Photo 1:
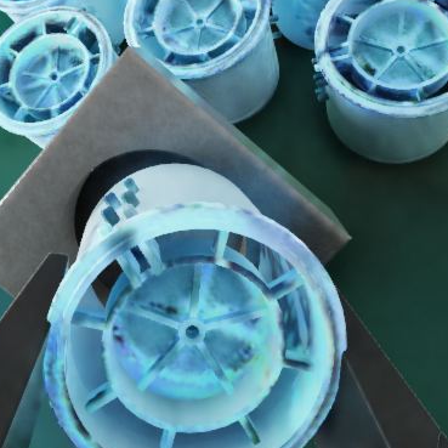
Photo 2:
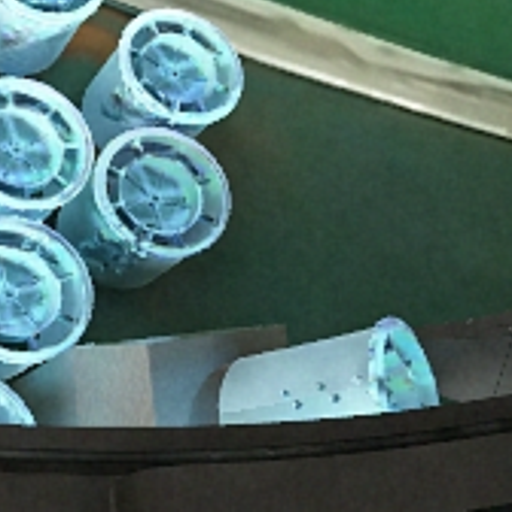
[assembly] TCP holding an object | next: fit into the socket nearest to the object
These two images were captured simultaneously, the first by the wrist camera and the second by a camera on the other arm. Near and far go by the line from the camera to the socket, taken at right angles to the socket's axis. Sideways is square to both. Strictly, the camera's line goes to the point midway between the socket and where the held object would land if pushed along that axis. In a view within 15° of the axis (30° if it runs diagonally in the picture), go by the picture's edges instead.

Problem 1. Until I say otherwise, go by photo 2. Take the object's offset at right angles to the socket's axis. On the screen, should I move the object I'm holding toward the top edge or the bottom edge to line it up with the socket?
bottom

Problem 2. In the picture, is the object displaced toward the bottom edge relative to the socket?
No

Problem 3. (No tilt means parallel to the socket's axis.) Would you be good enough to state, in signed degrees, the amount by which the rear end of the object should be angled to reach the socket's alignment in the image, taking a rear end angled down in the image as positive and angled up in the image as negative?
+7°

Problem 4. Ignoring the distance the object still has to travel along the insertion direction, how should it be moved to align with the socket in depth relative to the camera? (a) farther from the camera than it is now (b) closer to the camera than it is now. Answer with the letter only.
b

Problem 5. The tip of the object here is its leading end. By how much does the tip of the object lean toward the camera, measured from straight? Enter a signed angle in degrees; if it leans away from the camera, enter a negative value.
5°
